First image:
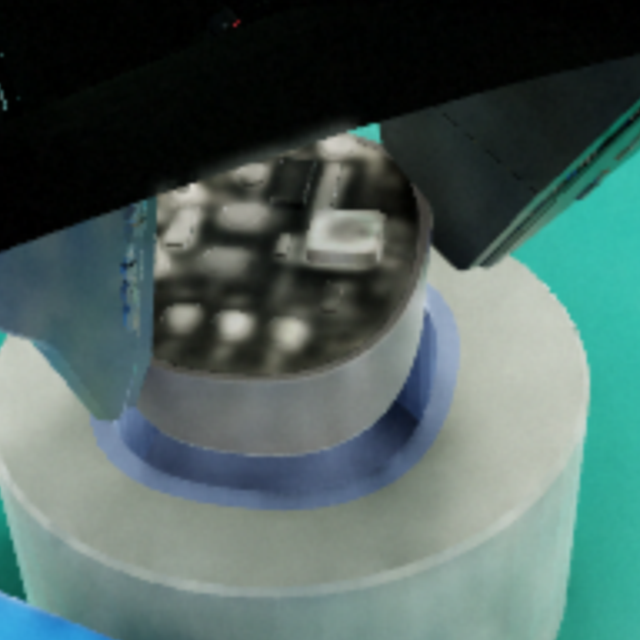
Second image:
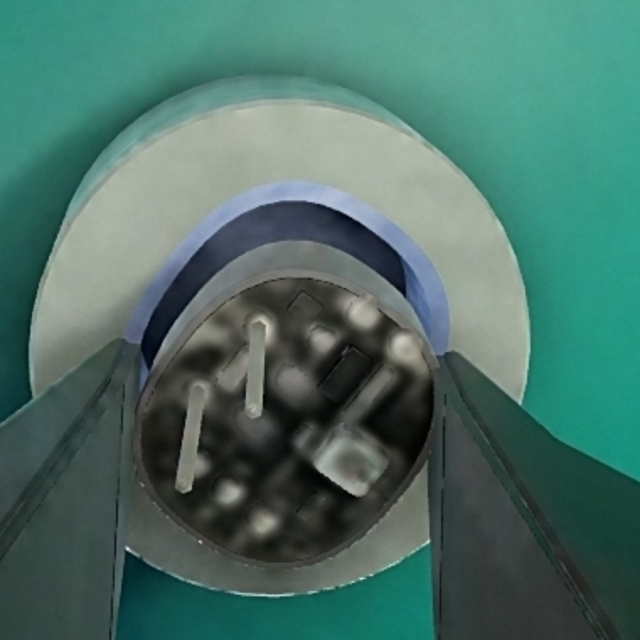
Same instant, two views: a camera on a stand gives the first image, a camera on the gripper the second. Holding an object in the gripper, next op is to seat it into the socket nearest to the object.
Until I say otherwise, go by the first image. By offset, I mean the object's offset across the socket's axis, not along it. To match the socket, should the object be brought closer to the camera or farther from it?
Farther
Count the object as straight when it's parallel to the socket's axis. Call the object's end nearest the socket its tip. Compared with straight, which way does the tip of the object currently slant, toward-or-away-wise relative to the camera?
Away from the camera
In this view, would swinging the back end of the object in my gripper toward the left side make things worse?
Yes
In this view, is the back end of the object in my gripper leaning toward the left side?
Yes
